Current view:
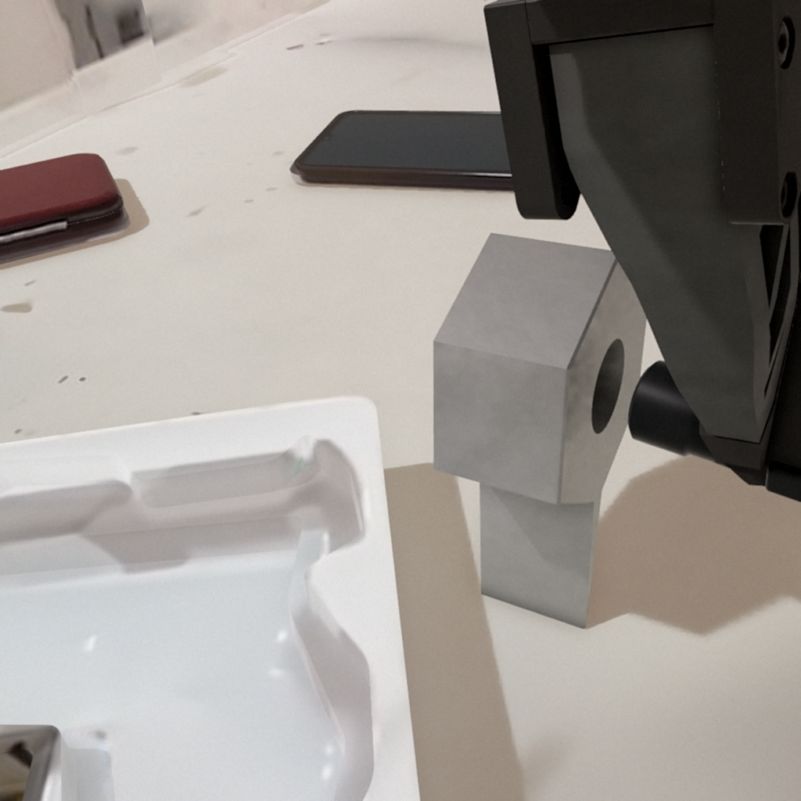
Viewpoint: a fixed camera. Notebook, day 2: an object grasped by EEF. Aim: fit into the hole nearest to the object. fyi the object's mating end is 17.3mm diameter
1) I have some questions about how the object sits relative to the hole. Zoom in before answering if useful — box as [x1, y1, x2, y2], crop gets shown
[550, 300, 750, 500]
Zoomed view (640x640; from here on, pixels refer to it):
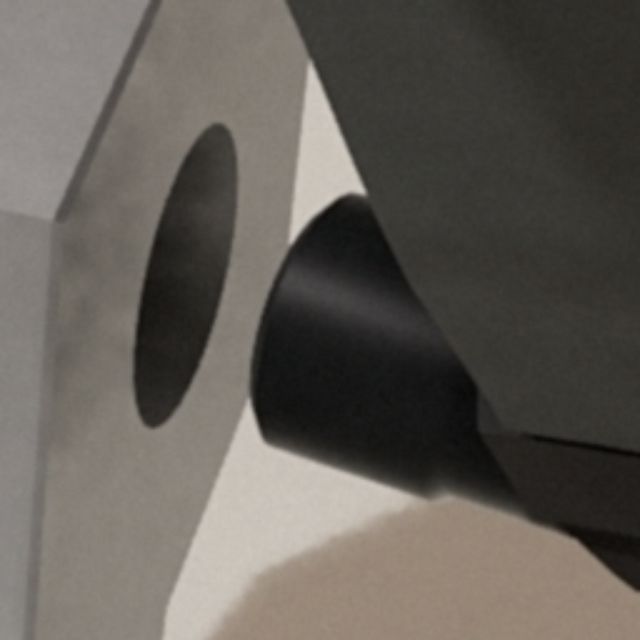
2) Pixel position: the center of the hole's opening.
x=187, y=276
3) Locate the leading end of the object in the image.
x=301, y=316
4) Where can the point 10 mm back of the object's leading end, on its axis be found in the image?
x=448, y=362
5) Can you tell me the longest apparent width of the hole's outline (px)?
313
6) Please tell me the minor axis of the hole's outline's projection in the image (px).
81
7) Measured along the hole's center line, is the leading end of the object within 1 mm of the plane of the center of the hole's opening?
No
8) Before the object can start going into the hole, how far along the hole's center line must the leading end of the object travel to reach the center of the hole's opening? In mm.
9.2 mm
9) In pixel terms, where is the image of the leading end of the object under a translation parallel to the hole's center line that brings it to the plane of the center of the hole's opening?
x=165, y=286
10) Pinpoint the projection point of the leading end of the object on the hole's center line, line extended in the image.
x=320, y=305
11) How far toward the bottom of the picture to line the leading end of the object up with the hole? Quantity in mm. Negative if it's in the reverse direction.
-1.0
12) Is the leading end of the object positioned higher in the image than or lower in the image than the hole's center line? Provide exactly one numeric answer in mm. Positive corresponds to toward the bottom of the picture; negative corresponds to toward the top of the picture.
1.0
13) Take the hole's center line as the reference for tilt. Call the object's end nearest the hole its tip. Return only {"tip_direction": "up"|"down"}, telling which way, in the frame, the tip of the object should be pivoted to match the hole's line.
{"tip_direction": "down"}
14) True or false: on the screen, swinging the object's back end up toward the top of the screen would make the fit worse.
False
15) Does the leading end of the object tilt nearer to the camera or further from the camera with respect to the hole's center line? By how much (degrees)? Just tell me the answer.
6 deg further
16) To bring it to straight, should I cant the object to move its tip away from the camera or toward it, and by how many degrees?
Tip toward the camera, 6°
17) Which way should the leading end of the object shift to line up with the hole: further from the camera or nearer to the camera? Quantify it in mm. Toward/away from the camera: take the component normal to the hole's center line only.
5.0 mm further
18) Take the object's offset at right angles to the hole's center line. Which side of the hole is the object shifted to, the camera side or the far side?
The camera side, 5.0 mm.
